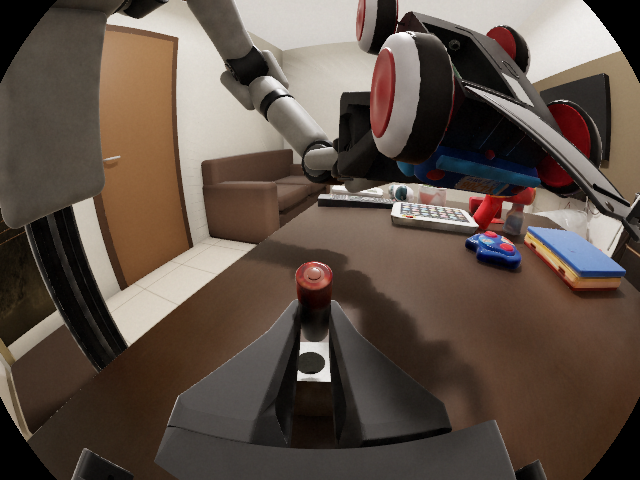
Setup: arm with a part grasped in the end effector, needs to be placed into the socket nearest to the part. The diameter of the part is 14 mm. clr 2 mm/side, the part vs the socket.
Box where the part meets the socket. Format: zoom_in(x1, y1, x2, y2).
zoom_in(220, 220, 440, 440)
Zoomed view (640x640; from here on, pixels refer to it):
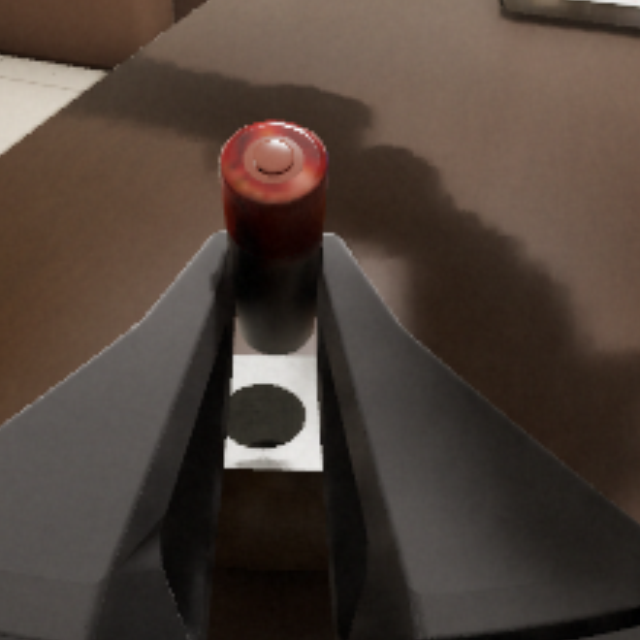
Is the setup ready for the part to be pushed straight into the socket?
Not yet. Swing the part's upper end 21 degrees away from the camera, pivoting on its leading end. Move the part 3.5 mm left. Then guide it straight in.
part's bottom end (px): (276, 322)
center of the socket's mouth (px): (262, 415)
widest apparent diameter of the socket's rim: 88 px
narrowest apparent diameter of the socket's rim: 66 px
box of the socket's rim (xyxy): [218, 383, 306, 449]
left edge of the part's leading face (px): (237, 323)
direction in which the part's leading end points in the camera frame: [-0.01, 0.72, 0.69]
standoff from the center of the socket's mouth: 27.2 mm
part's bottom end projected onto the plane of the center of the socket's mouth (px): (279, 413)
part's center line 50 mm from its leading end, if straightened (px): (269, 73)
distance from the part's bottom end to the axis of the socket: 3.5 mm
